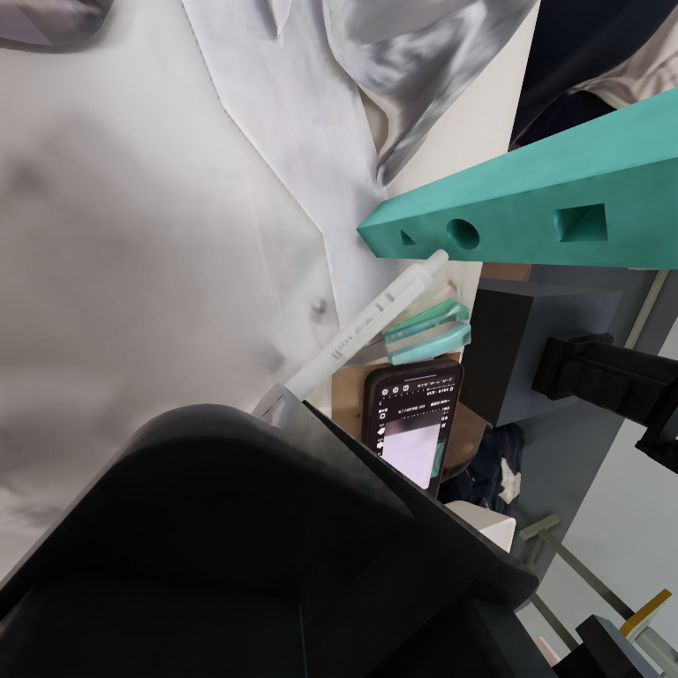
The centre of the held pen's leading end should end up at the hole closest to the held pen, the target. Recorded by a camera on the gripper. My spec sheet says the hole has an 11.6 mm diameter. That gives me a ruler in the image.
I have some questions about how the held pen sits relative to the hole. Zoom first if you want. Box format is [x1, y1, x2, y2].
[350, 170, 510, 330]
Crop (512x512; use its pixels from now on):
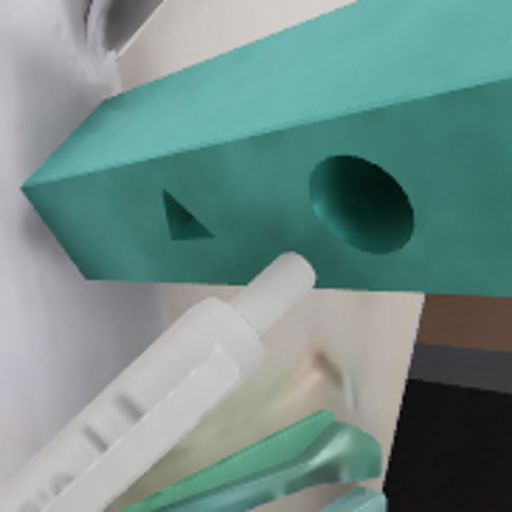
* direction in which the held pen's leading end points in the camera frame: [0.72, -0.67, -0.20]
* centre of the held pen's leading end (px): [302, 266]
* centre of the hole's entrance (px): [359, 206]
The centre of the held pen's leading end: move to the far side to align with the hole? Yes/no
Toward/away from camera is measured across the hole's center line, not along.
no
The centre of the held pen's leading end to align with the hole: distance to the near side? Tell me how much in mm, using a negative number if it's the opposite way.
+8.1
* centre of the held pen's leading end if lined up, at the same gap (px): [334, 231]
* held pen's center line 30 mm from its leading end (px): [96, 456]
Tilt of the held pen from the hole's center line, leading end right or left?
right
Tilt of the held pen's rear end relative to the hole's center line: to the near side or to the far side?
far side
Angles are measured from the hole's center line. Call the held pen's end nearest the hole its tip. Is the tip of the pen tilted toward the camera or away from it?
toward
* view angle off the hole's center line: 55°
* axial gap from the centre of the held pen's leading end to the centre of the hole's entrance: 3.4 mm
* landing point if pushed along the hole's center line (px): [323, 243]
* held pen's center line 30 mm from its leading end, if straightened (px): [111, 463]
